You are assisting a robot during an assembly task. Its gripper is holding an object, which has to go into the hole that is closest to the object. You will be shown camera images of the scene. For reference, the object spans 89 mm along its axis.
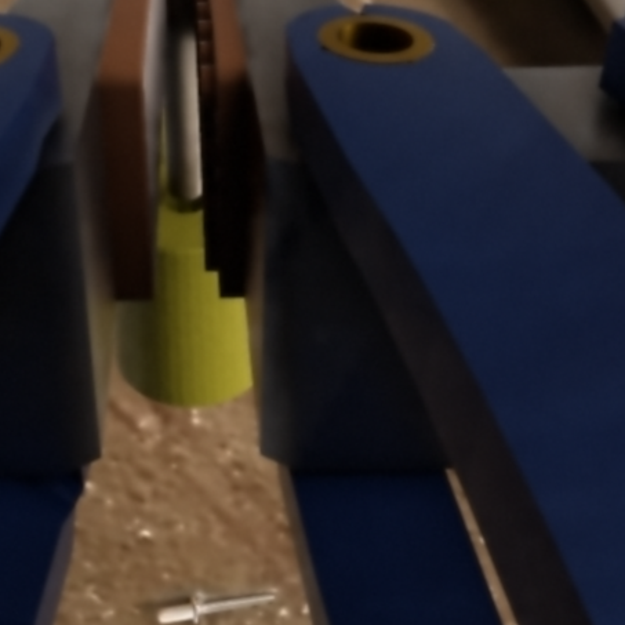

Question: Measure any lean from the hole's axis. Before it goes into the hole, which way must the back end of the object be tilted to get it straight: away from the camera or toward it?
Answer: The back end must be tilted 3° away from the camera.
